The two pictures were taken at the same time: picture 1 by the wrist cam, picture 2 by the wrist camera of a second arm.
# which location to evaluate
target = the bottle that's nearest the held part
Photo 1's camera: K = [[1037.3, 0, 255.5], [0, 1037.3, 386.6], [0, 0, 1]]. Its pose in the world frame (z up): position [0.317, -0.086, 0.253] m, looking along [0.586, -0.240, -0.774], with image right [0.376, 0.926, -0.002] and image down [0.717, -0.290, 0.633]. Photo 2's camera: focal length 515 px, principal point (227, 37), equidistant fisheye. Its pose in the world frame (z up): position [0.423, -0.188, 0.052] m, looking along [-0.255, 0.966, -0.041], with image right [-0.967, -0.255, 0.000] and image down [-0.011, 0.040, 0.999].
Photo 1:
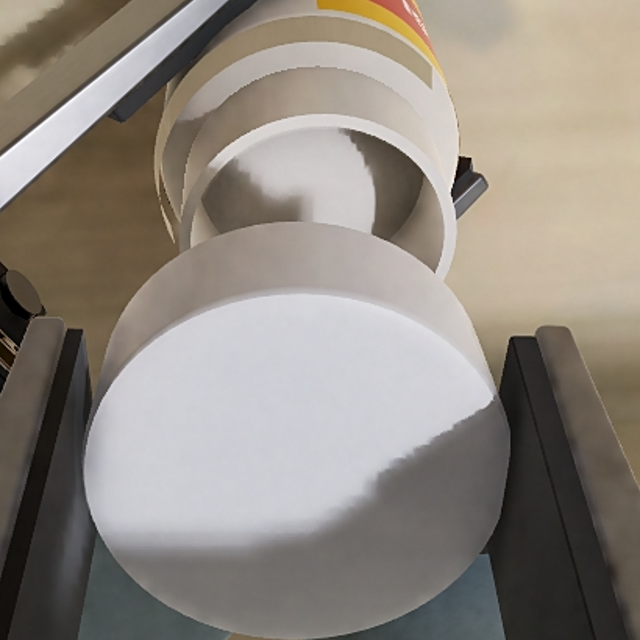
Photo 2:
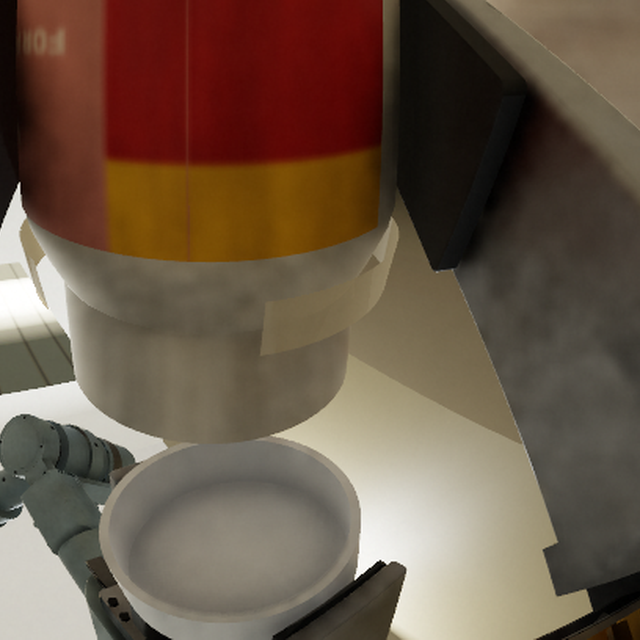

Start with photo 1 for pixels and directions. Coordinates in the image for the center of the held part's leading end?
(292, 400)
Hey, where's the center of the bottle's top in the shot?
(317, 245)
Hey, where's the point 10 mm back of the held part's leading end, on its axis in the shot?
(294, 441)
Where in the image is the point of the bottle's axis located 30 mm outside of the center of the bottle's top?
(326, 354)
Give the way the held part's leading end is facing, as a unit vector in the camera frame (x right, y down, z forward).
[0.00, -0.52, 0.86]
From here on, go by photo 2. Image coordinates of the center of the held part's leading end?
(228, 517)
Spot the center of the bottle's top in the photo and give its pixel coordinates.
(210, 357)
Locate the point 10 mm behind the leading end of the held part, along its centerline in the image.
(233, 539)
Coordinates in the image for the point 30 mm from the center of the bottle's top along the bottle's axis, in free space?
(212, 472)
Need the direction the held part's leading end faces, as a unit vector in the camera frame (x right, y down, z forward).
[-0.11, -0.99, -0.04]
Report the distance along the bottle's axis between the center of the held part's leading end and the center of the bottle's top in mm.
40.4 mm
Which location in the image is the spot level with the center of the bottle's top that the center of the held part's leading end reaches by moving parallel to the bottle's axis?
(228, 370)
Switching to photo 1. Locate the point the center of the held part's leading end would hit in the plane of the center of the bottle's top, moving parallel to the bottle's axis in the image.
(286, 245)
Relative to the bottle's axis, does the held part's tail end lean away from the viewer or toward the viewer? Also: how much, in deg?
8.1° toward
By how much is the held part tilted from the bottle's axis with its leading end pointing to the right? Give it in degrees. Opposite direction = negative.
-0.5
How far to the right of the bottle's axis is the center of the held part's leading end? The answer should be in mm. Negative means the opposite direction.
-5.1
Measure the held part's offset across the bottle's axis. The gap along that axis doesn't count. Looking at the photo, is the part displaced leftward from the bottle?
Yes
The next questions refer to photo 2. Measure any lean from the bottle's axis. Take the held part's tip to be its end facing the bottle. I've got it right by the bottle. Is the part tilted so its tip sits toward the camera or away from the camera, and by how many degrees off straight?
Tip toward the camera, 4.7°
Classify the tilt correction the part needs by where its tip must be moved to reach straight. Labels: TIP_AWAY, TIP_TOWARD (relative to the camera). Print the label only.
TIP_AWAY
